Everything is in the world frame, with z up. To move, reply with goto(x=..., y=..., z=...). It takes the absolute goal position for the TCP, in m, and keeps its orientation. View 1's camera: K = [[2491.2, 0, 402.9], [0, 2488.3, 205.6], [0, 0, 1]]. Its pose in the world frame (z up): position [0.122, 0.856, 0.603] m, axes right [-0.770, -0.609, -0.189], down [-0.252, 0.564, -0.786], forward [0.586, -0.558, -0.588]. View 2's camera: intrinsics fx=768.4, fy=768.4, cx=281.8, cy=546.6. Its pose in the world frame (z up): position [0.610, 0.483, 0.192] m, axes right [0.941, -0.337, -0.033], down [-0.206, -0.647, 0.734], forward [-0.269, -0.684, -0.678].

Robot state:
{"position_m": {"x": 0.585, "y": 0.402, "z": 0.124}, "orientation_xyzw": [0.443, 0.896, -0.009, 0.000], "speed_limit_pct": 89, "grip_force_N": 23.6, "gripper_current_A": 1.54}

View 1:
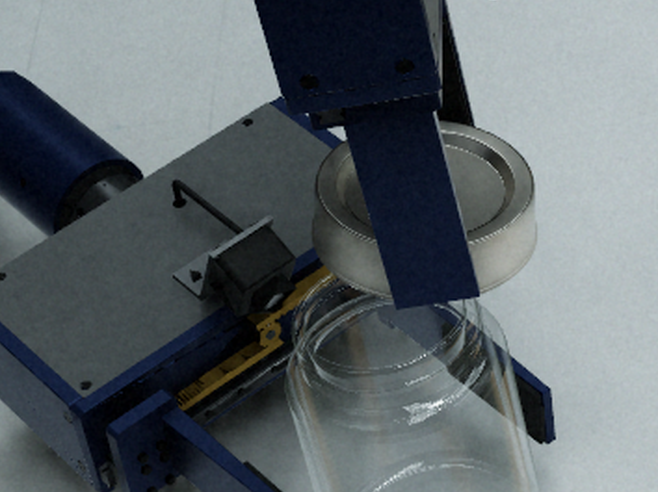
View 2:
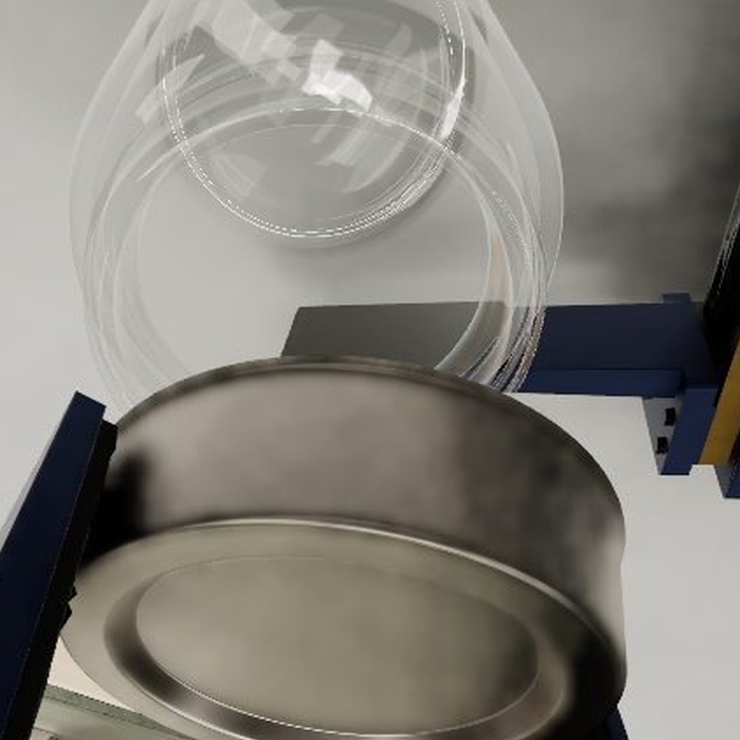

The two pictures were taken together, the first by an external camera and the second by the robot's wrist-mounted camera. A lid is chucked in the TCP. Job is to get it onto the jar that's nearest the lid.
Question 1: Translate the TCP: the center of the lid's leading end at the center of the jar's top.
goto(x=0.588, y=0.426, z=0.108)
